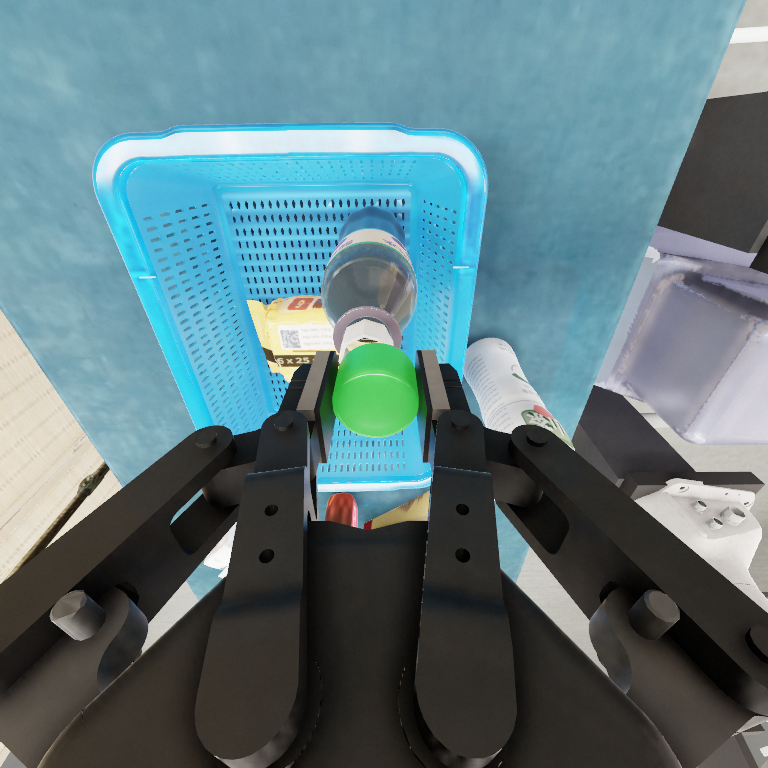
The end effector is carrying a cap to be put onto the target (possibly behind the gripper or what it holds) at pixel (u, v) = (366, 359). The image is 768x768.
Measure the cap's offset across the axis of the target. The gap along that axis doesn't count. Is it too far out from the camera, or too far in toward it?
Too far in toward the camera, 5.2 mm.
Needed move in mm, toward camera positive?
-5.2 mm
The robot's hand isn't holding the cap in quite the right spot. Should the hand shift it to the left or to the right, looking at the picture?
It should shift it to the left.
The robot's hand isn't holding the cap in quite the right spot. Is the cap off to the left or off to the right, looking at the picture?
It's off to the right.
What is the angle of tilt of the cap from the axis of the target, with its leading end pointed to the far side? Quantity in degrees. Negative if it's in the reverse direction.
0.0
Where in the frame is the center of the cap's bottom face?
[376, 377]
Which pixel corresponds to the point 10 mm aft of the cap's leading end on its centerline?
[376, 392]
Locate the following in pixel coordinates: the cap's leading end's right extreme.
[415, 379]
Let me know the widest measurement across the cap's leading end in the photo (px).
78
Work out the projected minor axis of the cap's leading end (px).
65
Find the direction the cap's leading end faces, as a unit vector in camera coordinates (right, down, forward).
[0.01, -0.57, 0.82]
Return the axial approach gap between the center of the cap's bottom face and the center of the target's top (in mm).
22.1
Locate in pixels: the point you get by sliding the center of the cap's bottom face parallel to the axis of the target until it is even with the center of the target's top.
[376, 349]
